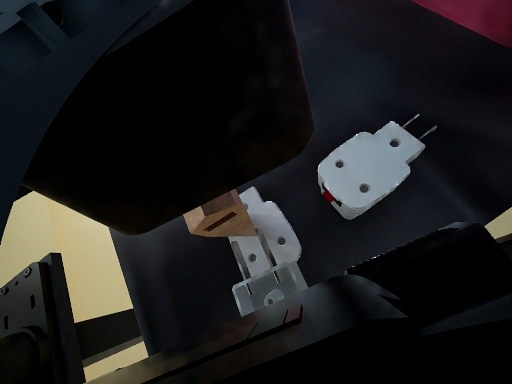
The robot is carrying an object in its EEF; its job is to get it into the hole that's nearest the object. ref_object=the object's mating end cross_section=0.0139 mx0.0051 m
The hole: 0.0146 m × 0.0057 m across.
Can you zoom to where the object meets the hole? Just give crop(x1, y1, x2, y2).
crop(160, 160, 310, 310)
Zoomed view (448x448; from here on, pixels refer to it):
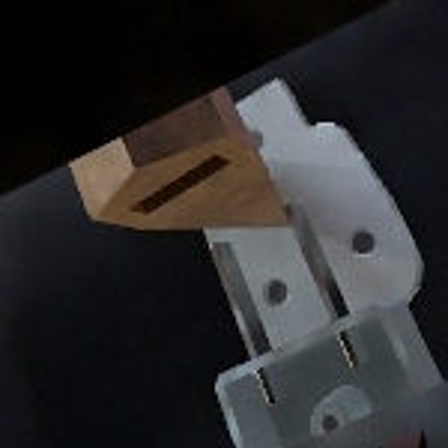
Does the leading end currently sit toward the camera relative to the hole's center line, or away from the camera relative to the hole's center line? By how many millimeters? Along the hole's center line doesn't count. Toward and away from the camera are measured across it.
4.9 mm away
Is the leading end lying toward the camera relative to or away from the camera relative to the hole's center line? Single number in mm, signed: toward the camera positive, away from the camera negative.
-4.9
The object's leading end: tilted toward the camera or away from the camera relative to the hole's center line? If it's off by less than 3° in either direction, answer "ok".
Toward
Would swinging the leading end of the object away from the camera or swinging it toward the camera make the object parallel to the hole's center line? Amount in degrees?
4° away
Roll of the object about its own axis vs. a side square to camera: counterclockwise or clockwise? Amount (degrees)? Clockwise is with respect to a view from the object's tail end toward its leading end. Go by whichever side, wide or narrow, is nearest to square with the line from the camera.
23° counterclockwise
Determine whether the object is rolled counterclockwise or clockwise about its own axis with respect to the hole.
Counterclockwise
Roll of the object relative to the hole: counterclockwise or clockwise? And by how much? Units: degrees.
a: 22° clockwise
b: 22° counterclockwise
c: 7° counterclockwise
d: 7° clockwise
c
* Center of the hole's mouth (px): [180, 185]
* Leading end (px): [255, 224]
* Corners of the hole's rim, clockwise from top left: [126, 209], [215, 154], [231, 162], [147, 214]
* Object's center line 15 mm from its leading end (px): [297, 327]
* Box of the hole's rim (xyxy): [126, 154, 231, 214]
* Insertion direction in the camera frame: [-0.45, -0.80, 0.40]
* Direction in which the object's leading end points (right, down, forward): [-0.39, -0.86, 0.34]
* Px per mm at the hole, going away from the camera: 2.5
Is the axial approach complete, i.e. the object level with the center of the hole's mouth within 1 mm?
No
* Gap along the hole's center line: 8.5 mm
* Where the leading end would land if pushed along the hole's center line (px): [230, 174]
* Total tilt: 6°
